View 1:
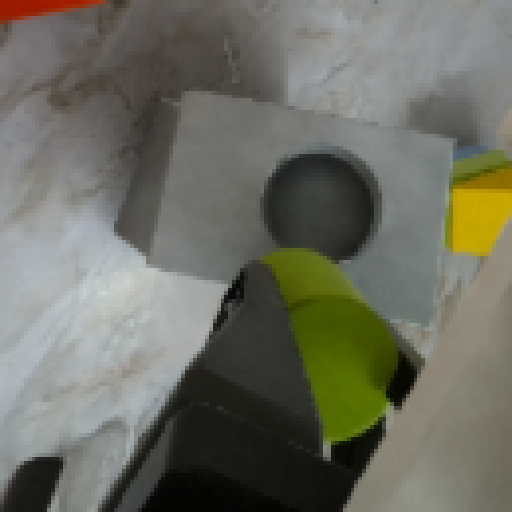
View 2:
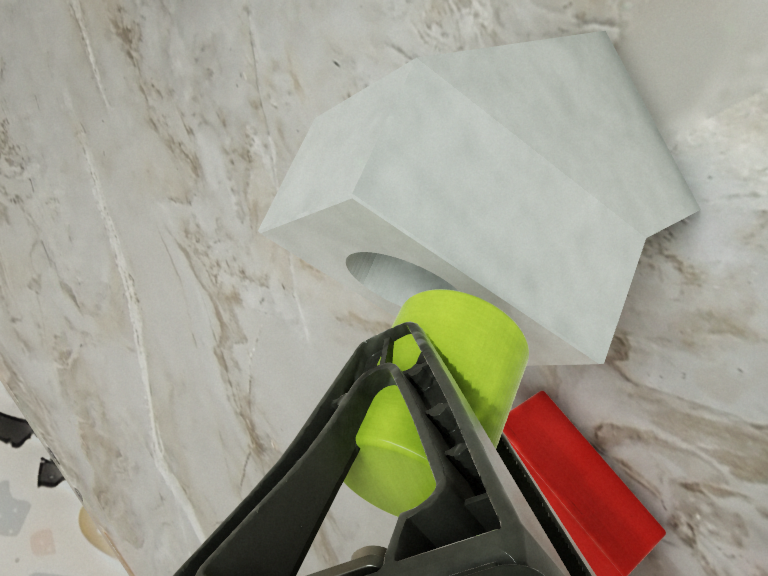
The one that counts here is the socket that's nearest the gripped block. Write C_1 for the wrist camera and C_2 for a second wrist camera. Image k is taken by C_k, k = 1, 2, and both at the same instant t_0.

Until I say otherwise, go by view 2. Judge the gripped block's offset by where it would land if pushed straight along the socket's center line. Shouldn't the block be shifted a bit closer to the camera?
No

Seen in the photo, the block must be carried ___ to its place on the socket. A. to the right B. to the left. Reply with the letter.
B

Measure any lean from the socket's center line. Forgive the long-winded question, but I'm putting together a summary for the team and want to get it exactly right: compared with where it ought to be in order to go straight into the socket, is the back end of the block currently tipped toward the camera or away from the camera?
Toward

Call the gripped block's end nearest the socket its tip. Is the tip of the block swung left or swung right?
It's swung right.

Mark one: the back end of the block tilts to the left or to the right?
left
